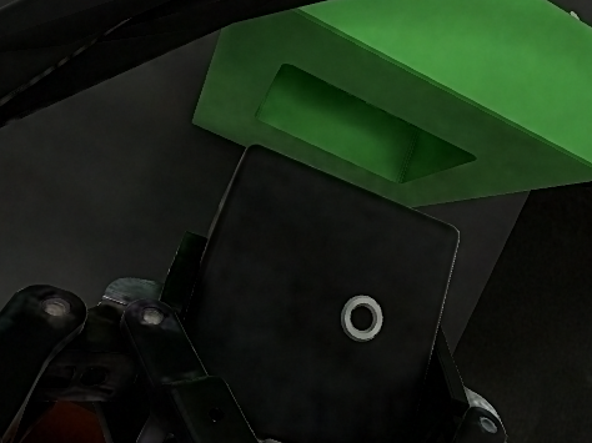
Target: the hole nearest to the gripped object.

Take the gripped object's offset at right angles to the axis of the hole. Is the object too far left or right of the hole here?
right

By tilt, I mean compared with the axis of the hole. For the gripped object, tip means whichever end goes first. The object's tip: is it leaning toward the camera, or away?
away

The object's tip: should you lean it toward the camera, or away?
toward

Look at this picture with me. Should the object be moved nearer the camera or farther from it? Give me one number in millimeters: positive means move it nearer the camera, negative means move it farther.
-9 mm

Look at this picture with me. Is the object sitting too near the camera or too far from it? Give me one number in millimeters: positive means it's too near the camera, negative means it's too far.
+9 mm

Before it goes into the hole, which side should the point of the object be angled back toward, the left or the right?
It should be angled back toward the right.

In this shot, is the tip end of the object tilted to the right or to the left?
It's tilted to the left.

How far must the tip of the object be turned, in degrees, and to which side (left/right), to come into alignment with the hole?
3 degrees, right
